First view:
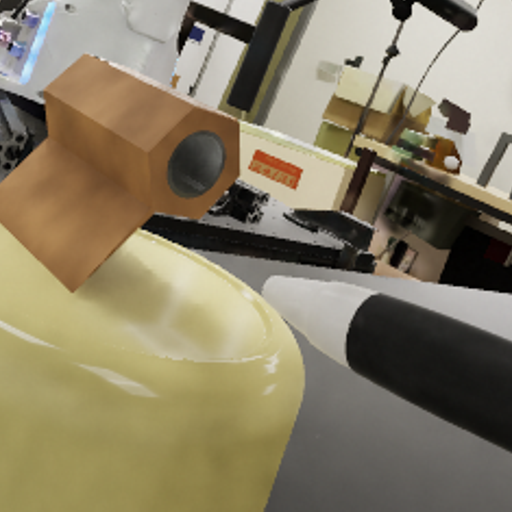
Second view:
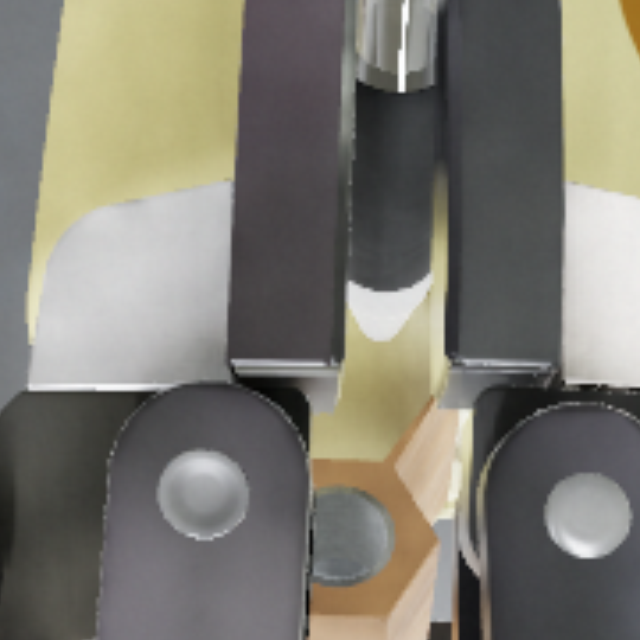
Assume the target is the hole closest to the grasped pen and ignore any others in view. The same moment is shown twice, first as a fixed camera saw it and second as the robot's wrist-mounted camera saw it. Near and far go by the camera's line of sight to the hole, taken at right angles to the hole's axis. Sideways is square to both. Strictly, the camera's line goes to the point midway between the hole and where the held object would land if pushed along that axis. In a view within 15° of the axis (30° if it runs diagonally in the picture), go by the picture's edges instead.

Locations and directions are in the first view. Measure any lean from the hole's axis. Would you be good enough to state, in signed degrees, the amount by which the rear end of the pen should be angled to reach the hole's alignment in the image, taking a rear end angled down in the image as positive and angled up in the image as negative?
+8.2°

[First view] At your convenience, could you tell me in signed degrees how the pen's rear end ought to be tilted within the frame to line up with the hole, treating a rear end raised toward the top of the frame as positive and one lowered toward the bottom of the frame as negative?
-8.2°

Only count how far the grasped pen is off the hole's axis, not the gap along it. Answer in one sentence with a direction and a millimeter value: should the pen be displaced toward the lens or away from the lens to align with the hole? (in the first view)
It should be displaced 1.0 mm away from the lens.

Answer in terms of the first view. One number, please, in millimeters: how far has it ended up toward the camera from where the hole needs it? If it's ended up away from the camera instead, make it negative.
+1.0 mm

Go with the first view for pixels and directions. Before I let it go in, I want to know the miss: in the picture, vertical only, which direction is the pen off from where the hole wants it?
Down

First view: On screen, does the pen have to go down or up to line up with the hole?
Up

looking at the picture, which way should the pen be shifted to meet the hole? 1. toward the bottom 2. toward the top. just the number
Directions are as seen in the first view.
2
